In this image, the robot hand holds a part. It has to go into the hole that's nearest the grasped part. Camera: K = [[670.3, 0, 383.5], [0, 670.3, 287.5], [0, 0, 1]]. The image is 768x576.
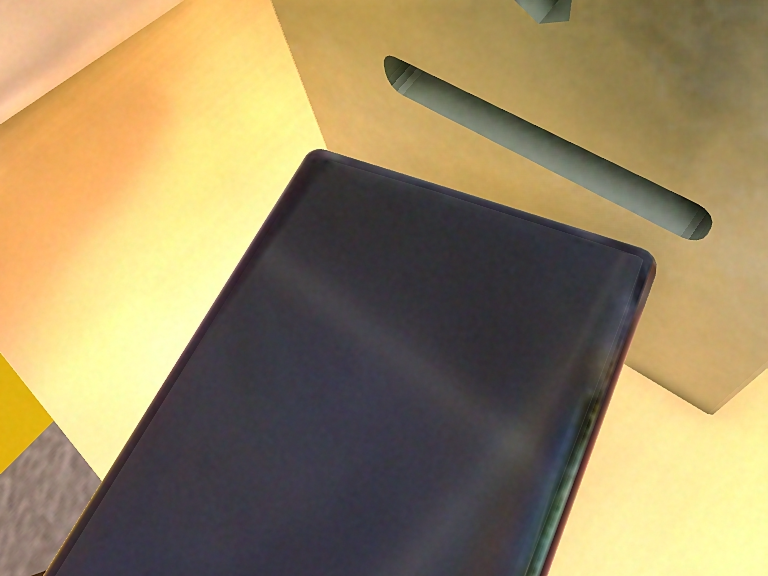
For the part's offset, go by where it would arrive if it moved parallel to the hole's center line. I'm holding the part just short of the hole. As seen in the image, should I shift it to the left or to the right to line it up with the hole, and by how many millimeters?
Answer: To the right, 1.9 mm
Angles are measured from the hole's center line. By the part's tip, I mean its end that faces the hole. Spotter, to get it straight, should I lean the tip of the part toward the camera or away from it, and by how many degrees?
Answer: Toward the camera, 5.8°
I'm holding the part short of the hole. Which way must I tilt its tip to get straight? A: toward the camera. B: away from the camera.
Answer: A
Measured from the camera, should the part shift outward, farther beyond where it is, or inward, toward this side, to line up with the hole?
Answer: Inward
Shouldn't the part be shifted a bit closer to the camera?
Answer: Yes
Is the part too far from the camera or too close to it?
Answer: Too far from the camera, by 1.3 mm.
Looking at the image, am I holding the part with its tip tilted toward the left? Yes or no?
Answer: Yes
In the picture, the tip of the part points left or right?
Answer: left
